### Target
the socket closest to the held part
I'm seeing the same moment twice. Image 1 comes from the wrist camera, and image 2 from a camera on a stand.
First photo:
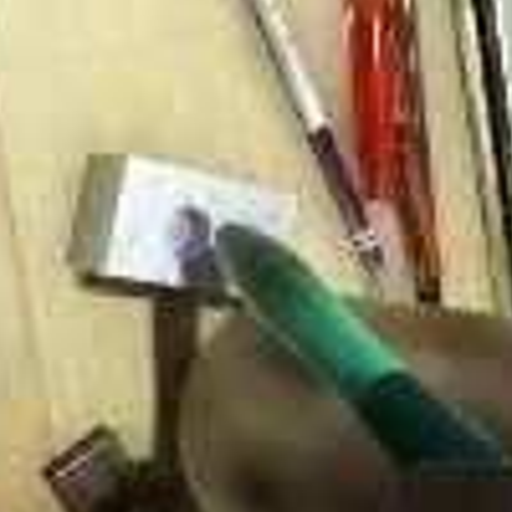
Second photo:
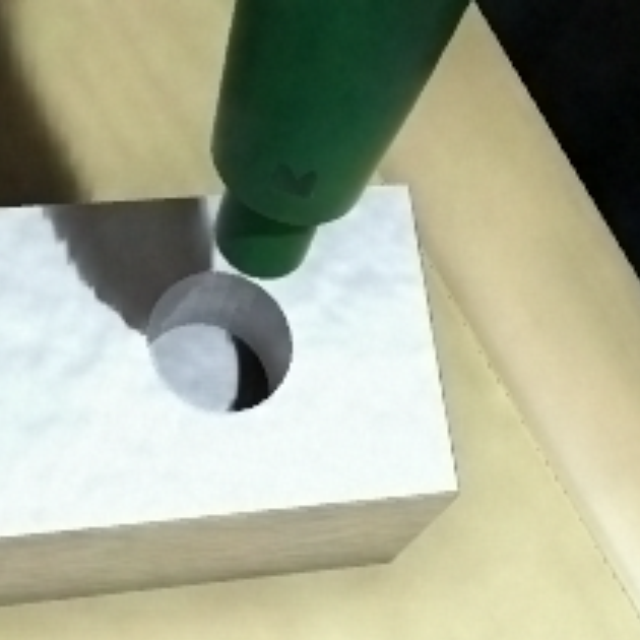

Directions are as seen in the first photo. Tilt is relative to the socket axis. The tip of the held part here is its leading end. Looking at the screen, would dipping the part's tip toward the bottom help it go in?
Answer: Yes

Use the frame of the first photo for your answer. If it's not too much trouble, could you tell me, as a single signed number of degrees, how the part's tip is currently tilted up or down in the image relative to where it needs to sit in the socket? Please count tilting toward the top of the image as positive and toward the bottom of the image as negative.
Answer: +14°

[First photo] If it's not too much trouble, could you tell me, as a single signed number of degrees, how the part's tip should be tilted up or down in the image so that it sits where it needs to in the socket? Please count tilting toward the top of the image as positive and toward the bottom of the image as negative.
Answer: -14°

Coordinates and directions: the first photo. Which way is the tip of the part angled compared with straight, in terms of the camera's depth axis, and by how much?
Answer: Away from the camera, 9°

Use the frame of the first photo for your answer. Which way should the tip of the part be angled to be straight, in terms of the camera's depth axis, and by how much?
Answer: Toward the camera, 9°
